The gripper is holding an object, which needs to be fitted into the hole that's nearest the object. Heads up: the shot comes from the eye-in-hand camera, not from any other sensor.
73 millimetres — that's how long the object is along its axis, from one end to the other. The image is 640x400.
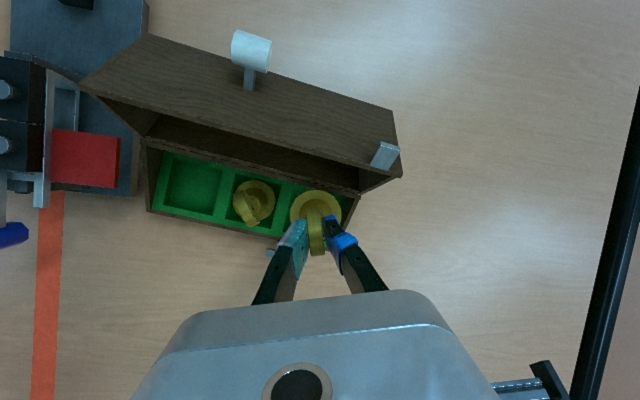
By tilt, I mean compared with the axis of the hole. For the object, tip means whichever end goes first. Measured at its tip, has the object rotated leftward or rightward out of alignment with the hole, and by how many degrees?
Rightward, 7°
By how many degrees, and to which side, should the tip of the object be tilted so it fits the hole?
7° to the left
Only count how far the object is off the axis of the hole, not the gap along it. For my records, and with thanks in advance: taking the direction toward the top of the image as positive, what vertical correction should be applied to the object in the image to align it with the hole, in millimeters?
-8.2 mm
